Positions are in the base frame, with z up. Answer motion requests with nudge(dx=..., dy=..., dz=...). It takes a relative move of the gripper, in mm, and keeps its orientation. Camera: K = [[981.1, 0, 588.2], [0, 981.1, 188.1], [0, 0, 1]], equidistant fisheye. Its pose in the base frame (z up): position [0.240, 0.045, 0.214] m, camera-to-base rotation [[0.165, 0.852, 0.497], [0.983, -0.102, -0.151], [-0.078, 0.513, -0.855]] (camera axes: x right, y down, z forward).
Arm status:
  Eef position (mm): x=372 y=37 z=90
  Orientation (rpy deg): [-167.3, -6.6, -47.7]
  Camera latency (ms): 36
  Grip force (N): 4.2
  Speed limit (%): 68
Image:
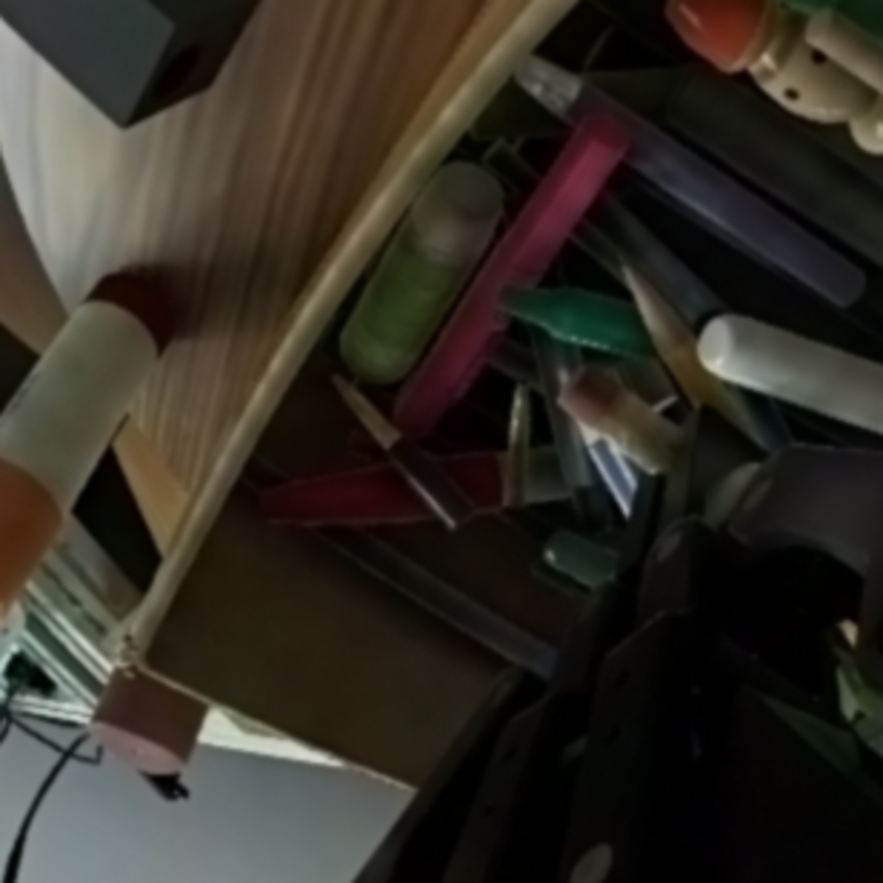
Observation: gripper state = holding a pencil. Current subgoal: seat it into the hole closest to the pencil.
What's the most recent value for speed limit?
68%
